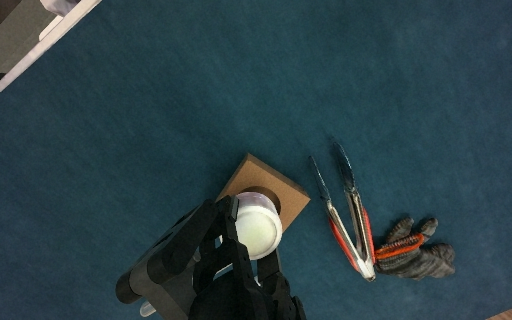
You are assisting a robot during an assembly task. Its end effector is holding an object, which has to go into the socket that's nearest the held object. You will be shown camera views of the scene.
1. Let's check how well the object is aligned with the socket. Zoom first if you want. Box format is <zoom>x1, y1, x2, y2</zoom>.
<zoom>200, 160, 330, 290</zoom>
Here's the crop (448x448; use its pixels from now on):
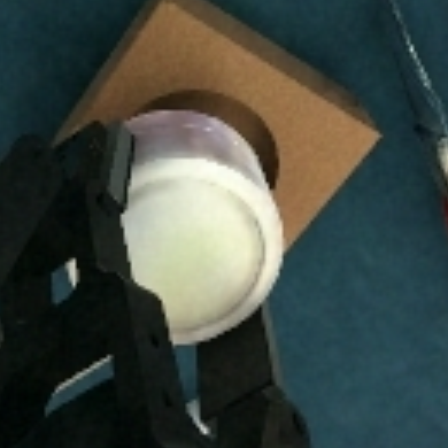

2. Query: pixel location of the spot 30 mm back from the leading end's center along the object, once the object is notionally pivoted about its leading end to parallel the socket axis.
x=170, y=259

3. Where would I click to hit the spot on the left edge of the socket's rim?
x=108, y=170

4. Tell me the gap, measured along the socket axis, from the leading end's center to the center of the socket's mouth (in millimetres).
20.0 mm

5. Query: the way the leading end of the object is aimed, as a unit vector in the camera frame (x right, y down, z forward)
[-0.09, -0.23, 0.97]

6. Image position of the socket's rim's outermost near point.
x=192, y=89

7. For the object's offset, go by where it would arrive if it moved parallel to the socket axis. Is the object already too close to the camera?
Yes

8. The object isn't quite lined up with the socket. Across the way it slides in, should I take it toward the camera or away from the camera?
away

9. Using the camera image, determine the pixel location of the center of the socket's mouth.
x=194, y=168

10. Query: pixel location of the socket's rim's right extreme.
x=278, y=165

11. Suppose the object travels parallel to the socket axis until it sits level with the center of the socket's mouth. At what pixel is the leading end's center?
x=171, y=160

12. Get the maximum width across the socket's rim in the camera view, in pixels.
170 px

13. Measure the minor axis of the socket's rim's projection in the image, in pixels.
150 px

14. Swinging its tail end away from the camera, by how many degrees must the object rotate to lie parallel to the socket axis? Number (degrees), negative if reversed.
2

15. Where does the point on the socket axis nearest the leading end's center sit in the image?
x=195, y=202

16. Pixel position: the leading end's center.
x=170, y=194
